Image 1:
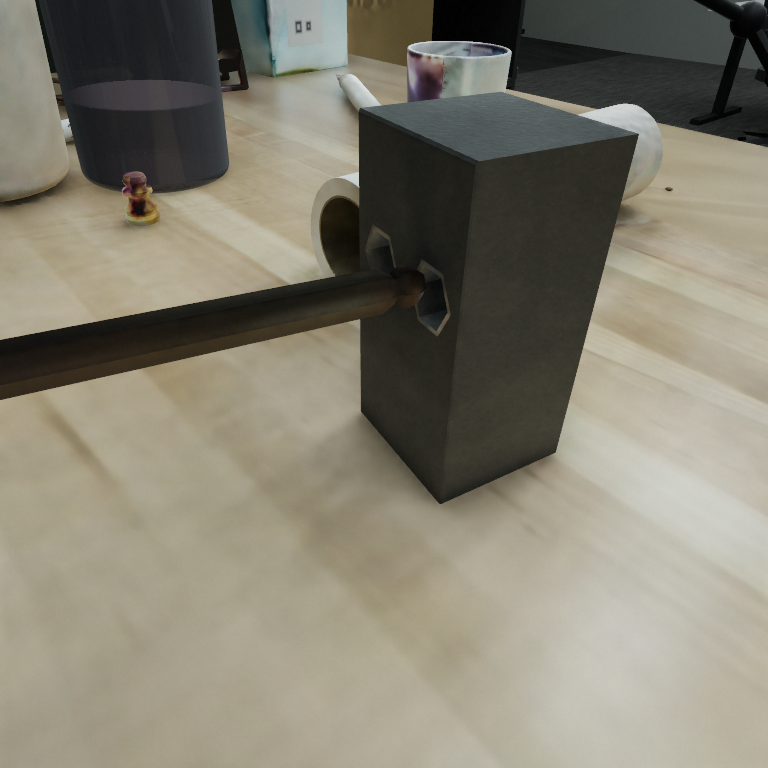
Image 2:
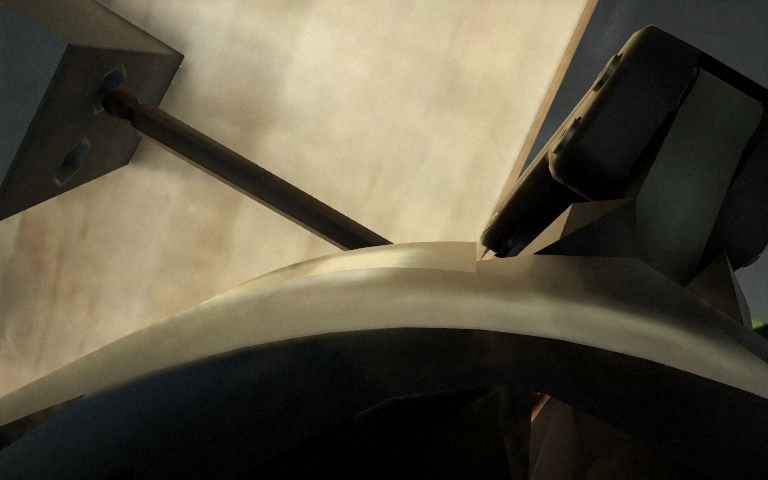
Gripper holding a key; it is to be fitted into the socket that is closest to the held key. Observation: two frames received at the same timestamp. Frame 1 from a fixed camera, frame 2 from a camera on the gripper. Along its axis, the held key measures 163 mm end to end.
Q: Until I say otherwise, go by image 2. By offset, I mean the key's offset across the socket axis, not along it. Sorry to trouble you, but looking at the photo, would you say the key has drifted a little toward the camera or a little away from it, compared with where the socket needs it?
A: toward

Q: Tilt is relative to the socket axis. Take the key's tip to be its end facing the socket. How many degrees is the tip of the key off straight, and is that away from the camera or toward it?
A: 4°, away from the camera

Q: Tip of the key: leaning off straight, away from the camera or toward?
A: Away
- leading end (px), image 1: (419, 283)
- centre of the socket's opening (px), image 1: (429, 298)
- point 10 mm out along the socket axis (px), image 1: (393, 308)
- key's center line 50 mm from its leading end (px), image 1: (206, 326)
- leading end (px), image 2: (108, 98)
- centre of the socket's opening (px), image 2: (109, 88)
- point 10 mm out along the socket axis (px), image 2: (143, 108)
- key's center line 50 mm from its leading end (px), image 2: (273, 194)
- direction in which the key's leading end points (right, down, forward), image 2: [-0.85, -0.50, -0.15]
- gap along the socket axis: 2.0 mm
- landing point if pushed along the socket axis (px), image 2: (101, 94)
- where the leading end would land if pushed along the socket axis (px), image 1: (426, 281)

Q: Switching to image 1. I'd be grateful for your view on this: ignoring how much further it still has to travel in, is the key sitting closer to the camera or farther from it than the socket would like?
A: closer
